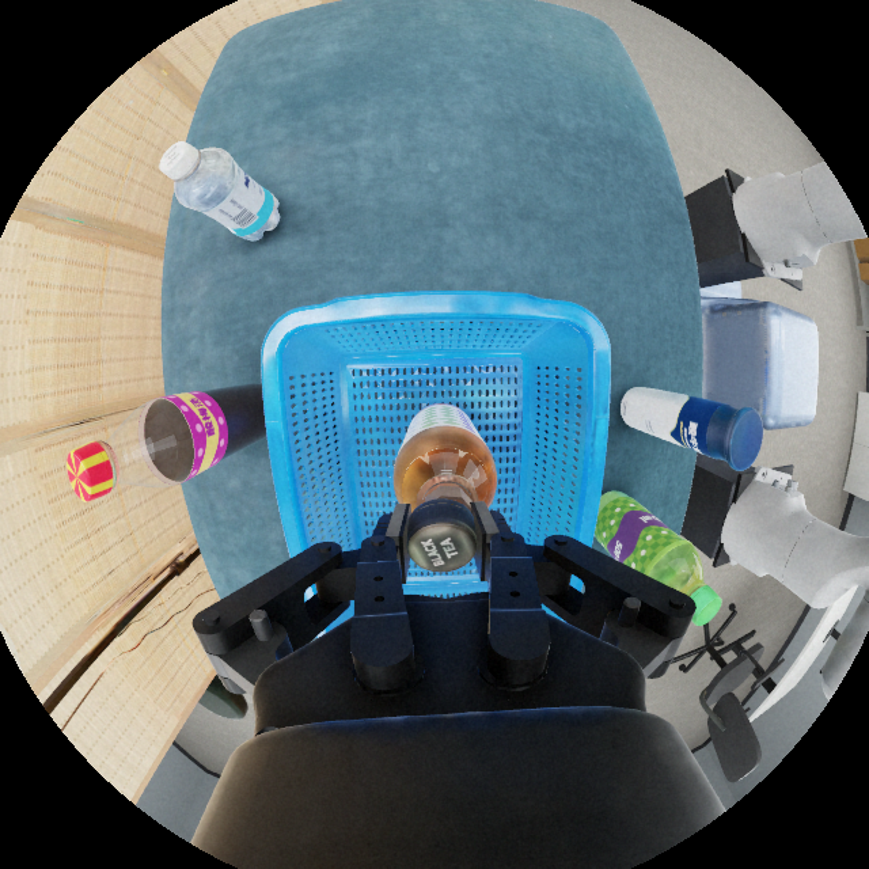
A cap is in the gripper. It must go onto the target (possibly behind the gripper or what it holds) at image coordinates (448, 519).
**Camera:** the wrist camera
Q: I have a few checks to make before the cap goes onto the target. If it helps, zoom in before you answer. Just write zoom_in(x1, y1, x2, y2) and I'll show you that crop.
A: zoom_in(380, 460, 520, 600)
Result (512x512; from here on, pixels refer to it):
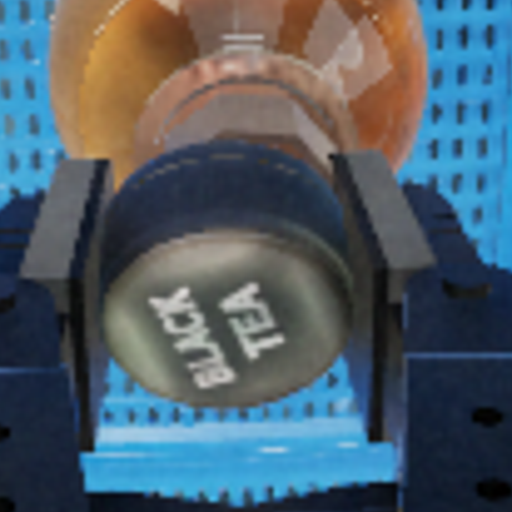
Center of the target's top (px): [250, 215]
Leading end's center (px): [223, 239]
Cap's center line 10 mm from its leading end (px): [225, 292]
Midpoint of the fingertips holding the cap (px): [221, 244]
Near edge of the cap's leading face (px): [216, 138]
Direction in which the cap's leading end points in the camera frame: [-0.01, -0.39, 0.92]
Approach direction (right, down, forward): [0.00, -0.21, 0.98]
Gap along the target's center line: 6 mm
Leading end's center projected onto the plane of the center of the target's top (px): [222, 218]
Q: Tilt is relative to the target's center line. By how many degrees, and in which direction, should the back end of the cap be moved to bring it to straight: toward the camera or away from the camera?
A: 10.3°, toward the camera
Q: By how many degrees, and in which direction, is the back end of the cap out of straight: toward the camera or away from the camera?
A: 10.3°, away from the camera
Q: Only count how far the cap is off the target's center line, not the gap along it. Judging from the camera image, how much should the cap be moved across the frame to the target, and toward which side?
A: 4 mm toward the right
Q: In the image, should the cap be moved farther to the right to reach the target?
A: Yes
